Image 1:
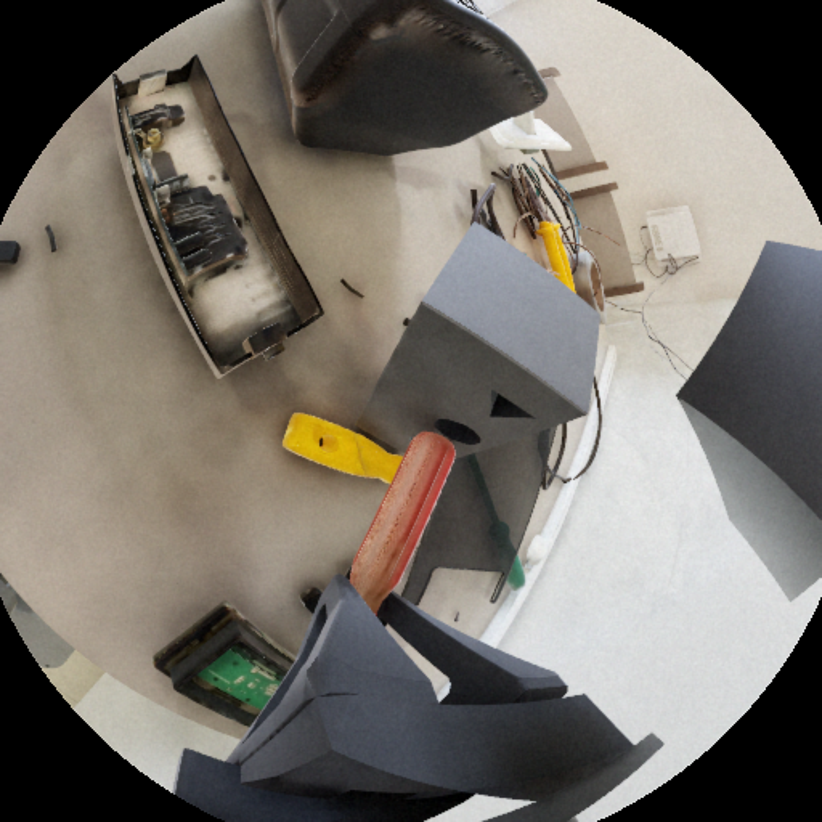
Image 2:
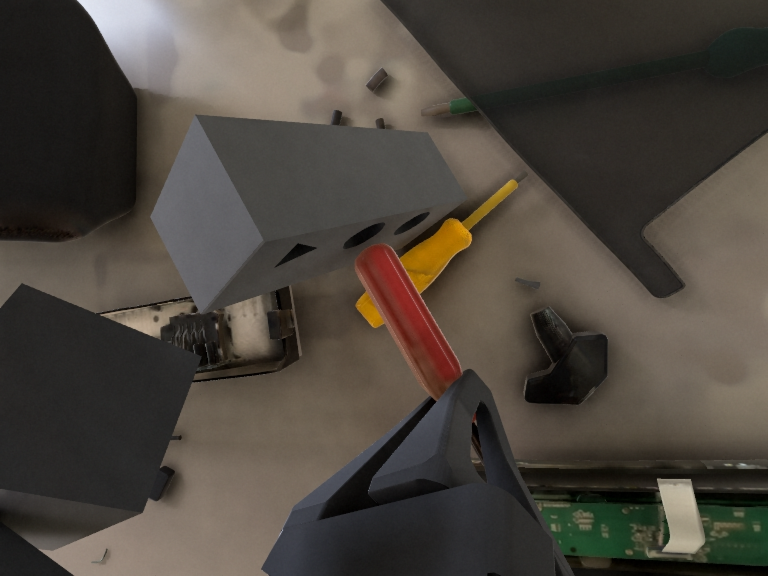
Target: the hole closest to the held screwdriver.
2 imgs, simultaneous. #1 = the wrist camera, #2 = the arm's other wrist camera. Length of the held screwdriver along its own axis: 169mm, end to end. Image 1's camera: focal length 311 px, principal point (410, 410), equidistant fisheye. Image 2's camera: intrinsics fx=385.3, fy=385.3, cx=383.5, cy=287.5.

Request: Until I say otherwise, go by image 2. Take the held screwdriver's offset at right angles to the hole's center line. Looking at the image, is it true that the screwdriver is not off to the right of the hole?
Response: Yes
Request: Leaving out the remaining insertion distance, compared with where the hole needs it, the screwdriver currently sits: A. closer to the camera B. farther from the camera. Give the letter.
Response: B
